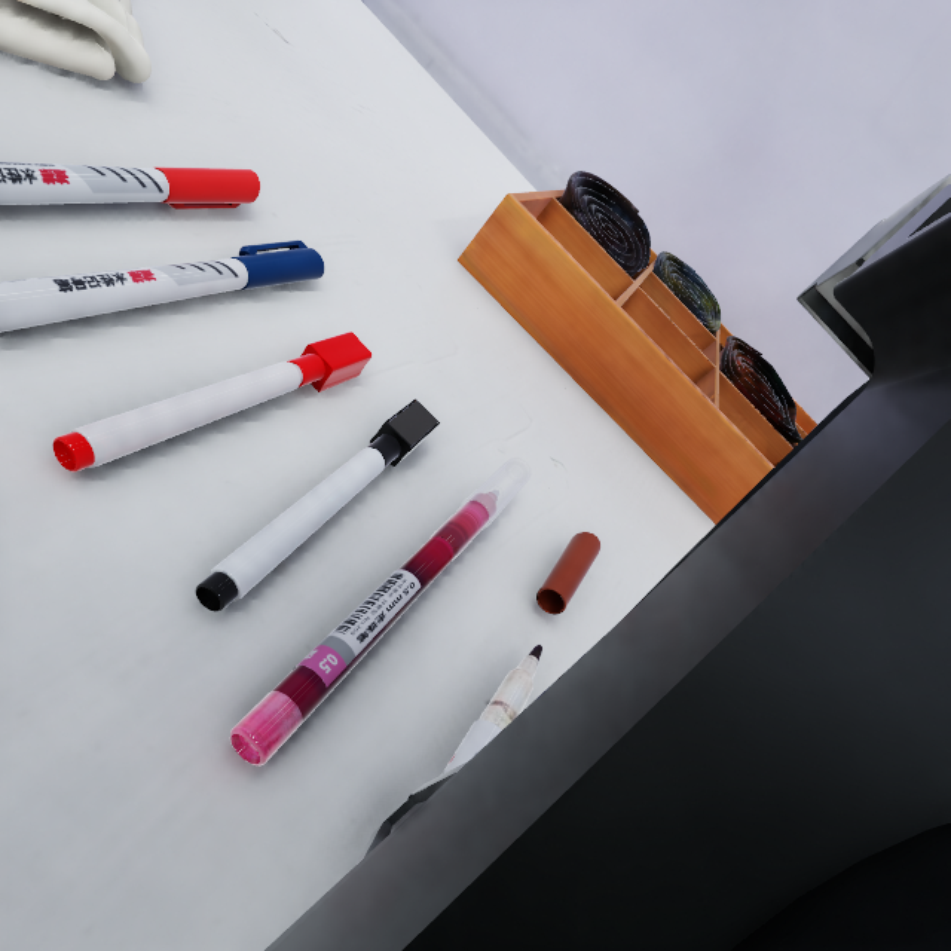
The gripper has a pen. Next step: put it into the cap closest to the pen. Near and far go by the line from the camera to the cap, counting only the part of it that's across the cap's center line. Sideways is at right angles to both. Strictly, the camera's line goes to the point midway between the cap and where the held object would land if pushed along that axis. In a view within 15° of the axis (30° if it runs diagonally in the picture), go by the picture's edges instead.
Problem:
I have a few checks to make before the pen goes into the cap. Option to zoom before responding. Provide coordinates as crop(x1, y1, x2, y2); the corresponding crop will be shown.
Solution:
crop(470, 590, 630, 750)
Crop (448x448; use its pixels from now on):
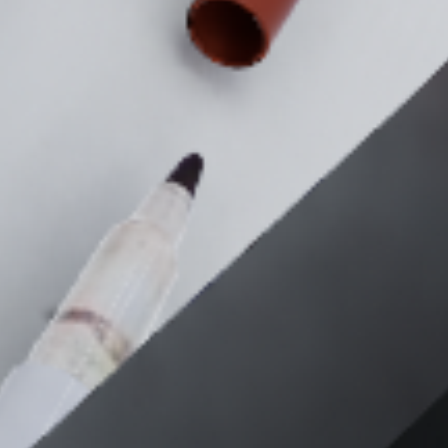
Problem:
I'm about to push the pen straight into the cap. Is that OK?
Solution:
Not yet. Shift the pen 4.4 mm left and 2.3 mm away from the camera. Then guide it straight in.
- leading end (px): (197, 156)
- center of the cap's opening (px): (226, 32)
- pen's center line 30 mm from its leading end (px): (85, 353)
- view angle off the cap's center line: 40°
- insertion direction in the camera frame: [0.45, -0.37, 0.81]
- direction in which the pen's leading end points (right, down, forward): [0.45, -0.38, 0.81]
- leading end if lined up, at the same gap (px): (155, 146)
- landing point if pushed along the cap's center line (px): (265, 40)
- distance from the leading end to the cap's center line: 5.0 mm
